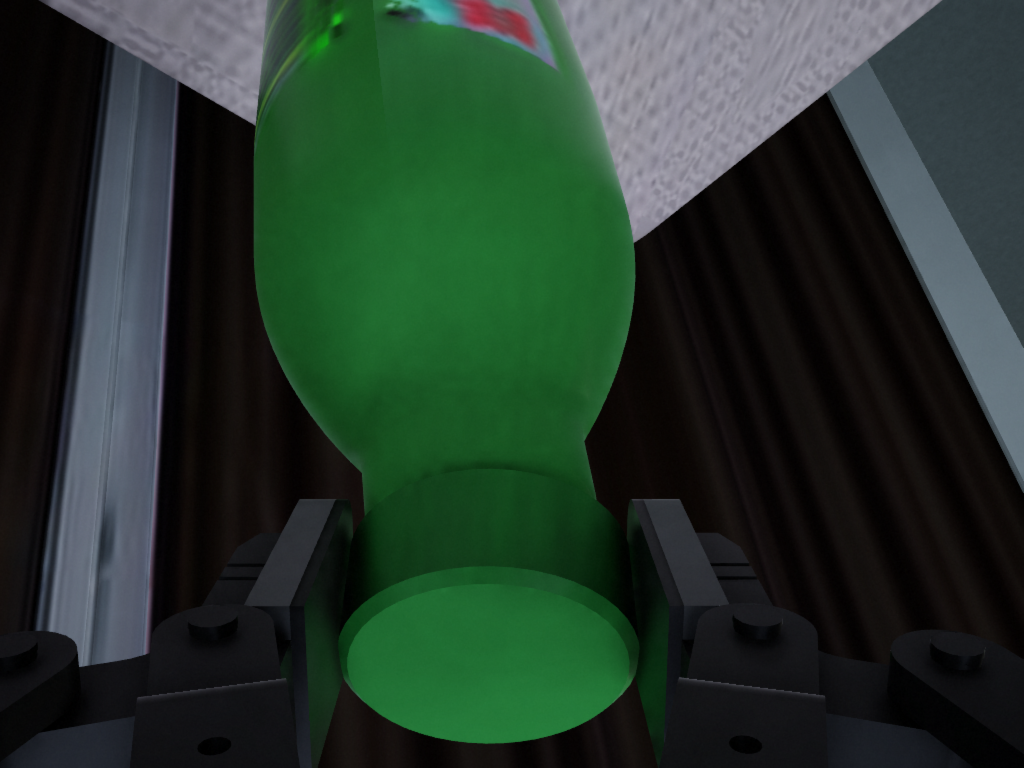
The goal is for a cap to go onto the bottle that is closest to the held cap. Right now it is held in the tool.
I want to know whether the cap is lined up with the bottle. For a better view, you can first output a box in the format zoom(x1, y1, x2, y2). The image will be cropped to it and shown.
zoom(250, 298, 720, 768)
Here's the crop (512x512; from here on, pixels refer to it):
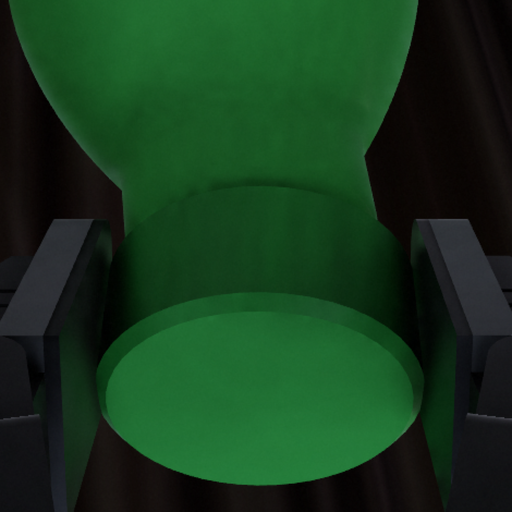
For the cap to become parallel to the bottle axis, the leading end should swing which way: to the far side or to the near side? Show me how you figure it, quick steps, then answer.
If it were straight, the cap would be seen about 62° from end-on
It's seen about 52° from end-on
Its tail end leans 62 - 52 = 10° to the near side, so its leading end points to the far side
So: Near side
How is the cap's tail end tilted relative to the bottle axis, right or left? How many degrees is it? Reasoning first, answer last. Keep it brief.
Leading end at [261, 290]
10 mm back along its center line: [260, 353]
If it were straight, that would be at [271, 360]
The difference has a component of 9.7 px left
At about 7.97 px/mm, that's 9.7 / 7.97 = 1.2 mm
Its tail end leans asin(1.2 / 10) = 7° that way, so its leading end points right
So: 7° left
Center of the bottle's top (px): [255, 256]
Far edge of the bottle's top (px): [263, 313]
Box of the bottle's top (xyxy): [130, 186, 376, 315]
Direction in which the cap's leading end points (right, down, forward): [0.00, -0.68, 0.74]
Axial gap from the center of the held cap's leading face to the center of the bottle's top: 5.1 mm
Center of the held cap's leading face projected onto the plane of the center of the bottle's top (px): [256, 257]
